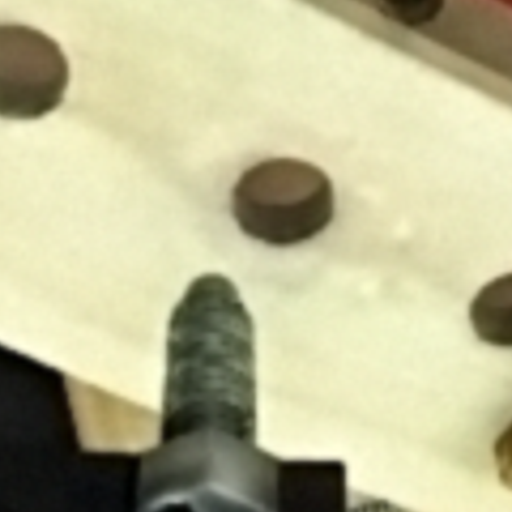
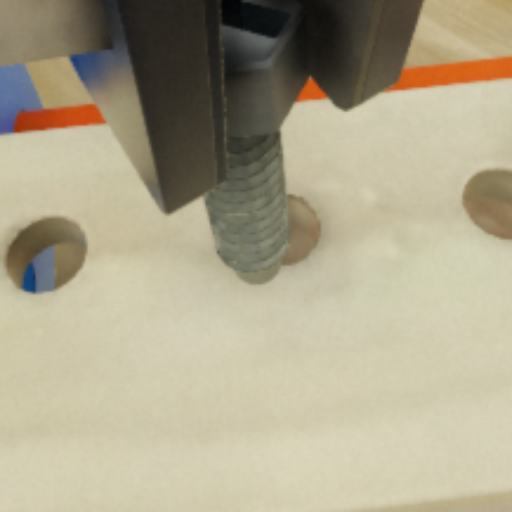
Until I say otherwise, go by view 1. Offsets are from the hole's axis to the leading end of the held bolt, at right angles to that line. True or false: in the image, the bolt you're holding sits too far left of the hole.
True
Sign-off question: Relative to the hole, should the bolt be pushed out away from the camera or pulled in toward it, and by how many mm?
In toward the camera, 7 mm
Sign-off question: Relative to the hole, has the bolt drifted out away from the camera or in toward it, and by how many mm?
Out away from the camera, 7 mm
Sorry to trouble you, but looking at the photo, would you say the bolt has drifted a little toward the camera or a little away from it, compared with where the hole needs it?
away
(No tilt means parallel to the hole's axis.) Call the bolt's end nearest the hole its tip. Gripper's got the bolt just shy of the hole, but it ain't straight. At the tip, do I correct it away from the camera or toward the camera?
Toward
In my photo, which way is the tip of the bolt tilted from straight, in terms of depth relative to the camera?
Away from the camera
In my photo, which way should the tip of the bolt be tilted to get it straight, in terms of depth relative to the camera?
Toward the camera
